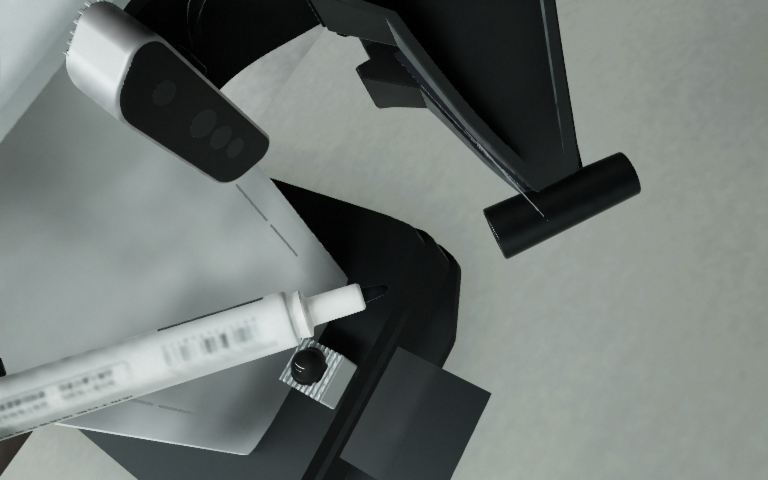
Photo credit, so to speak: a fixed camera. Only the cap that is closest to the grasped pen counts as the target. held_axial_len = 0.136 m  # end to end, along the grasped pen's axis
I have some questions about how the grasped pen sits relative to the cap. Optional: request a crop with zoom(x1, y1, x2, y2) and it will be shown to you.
zoom(240, 10, 600, 370)
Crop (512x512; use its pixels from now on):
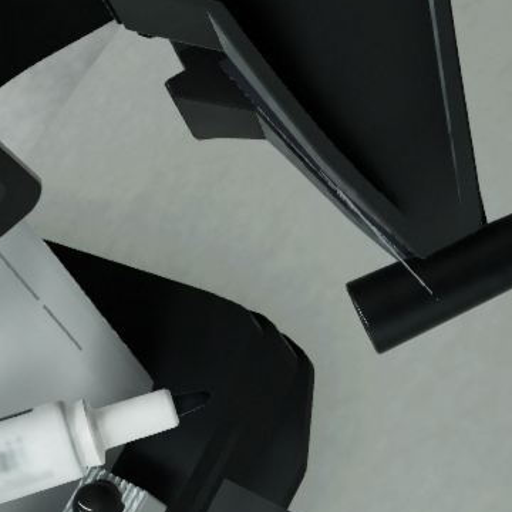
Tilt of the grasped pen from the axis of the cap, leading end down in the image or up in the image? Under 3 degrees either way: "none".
Down
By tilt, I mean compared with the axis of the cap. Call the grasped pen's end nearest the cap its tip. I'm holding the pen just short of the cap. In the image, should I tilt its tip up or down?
Up
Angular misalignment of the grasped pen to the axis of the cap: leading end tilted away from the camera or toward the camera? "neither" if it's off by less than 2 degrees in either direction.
Away
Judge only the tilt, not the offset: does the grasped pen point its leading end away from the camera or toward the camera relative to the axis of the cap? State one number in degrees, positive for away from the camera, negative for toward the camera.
+12
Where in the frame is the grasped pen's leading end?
[210, 394]
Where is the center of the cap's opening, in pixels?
[361, 319]
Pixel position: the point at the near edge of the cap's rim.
[361, 319]
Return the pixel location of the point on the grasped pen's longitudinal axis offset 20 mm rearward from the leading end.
[108, 427]
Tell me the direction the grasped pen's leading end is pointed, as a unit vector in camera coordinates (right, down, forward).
[0.95, -0.29, 0.07]
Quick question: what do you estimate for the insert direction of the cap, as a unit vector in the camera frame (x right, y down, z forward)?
[0.89, -0.43, -0.14]
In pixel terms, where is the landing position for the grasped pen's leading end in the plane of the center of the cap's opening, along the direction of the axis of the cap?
[363, 323]
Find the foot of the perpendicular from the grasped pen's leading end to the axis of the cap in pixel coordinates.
[207, 391]
